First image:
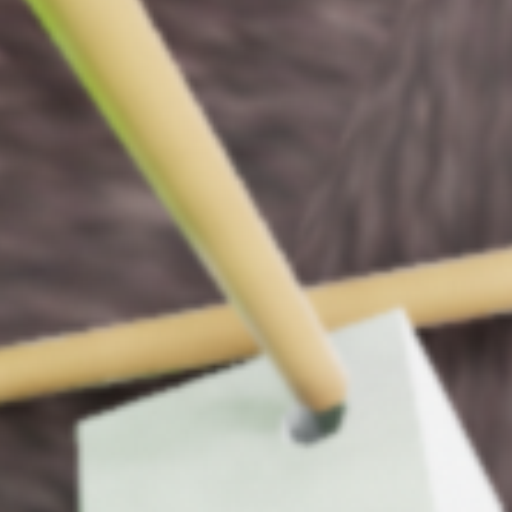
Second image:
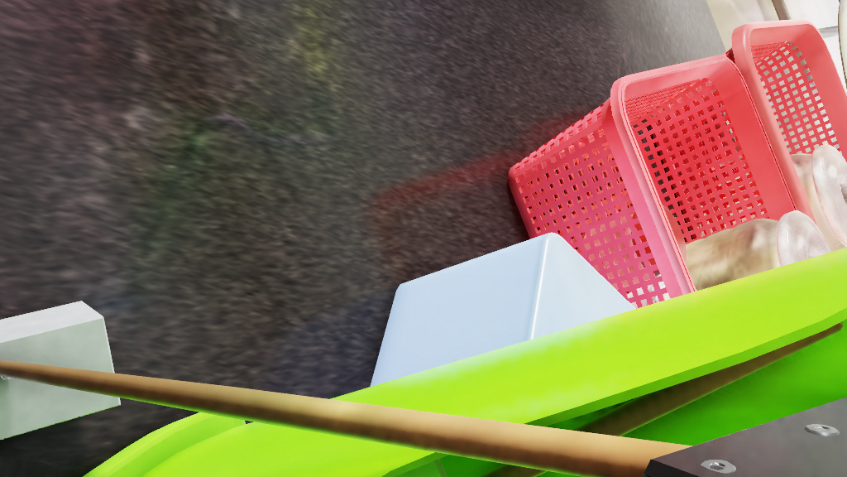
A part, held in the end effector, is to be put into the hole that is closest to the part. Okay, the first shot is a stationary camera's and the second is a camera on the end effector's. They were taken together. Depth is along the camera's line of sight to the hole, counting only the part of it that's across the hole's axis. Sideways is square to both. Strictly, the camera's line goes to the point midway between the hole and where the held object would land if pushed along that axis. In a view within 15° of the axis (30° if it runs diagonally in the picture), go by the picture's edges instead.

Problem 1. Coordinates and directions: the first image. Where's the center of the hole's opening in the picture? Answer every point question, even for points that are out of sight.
(313, 418)
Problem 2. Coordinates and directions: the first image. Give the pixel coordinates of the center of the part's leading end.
(321, 385)
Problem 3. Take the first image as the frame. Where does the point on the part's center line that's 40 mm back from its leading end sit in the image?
(163, 127)
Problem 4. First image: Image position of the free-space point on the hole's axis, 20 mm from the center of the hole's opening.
(215, 237)
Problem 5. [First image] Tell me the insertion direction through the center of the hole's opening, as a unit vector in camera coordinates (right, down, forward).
[0.32, 0.73, 0.60]
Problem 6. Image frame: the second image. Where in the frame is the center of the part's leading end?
(2, 367)
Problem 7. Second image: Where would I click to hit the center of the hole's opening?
(7, 370)
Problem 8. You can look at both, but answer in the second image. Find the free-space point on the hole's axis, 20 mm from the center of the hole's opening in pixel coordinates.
(18, 386)
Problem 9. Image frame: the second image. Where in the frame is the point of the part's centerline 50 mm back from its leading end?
(98, 381)
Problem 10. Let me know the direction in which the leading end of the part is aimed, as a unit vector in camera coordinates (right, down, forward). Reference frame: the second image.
[-0.77, 0.02, 0.64]
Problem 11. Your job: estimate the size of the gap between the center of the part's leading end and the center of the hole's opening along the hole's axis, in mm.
1.7 mm
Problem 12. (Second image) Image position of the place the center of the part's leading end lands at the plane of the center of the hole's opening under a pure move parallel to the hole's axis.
(1, 366)
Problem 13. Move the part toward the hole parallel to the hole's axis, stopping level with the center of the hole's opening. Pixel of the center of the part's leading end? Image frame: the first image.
(329, 400)
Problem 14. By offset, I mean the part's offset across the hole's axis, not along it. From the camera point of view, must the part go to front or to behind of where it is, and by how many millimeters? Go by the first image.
To front, 0.9 mm
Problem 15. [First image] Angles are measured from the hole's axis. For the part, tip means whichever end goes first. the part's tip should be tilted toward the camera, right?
yes
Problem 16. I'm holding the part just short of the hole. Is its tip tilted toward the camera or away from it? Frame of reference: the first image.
Away from the camera.
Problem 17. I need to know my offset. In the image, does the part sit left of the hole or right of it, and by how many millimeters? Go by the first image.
Right of it, 1.7 mm
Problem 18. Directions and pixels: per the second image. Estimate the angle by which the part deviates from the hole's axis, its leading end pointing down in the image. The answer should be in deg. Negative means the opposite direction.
+5
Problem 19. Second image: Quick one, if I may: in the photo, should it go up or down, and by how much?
Down, 1.3 mm
